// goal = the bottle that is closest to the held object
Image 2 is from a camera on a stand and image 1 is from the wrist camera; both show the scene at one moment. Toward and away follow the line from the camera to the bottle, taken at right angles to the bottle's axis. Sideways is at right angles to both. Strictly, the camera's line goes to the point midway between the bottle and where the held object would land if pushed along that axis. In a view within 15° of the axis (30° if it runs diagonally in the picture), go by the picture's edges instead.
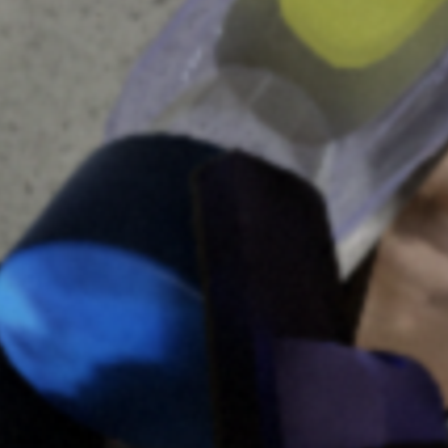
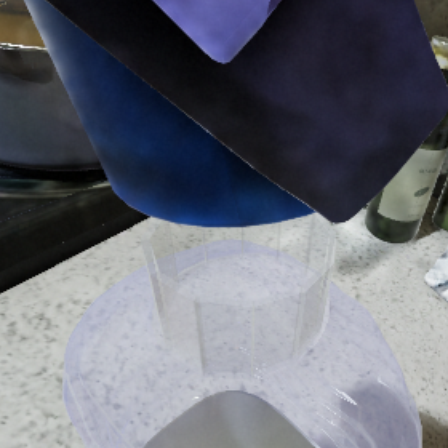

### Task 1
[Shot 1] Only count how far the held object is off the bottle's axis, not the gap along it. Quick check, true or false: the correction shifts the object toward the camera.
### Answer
False
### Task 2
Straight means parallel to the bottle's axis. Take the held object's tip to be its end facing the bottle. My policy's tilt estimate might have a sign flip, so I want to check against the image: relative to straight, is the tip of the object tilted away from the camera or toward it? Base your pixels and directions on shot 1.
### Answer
The tip is tilted toward the camera.
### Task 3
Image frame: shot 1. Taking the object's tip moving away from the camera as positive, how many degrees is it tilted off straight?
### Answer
-10°
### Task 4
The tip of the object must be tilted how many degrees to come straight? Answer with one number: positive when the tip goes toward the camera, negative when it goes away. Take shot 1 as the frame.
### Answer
-10°
